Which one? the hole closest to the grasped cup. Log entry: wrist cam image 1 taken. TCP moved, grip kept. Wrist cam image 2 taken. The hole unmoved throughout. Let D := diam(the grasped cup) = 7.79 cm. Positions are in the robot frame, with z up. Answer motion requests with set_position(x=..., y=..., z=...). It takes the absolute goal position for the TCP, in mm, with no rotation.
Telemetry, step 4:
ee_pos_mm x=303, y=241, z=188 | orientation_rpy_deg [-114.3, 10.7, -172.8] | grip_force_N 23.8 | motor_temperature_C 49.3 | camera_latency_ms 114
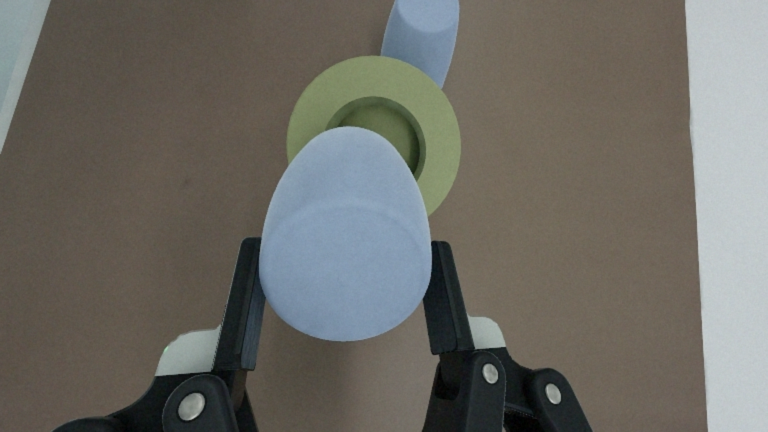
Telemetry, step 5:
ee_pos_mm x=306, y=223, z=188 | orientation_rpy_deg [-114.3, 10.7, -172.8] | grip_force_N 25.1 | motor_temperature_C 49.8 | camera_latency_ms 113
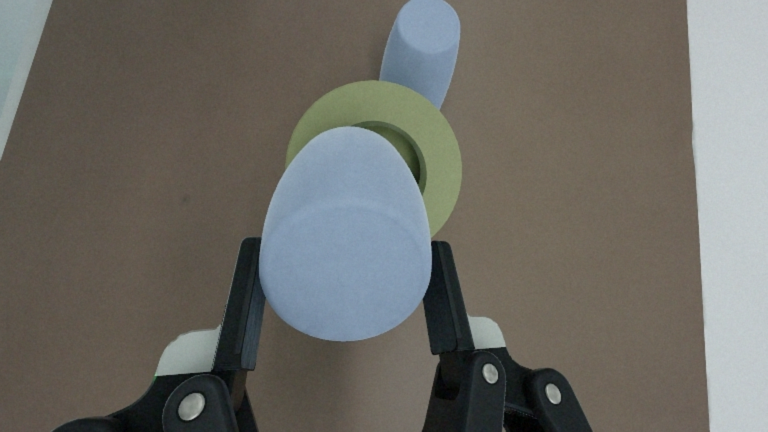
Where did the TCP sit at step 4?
x=303, y=241, z=188

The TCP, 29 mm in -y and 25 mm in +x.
set_position(x=331, y=194, z=188)

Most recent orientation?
[-114.3, 10.7, -172.8]
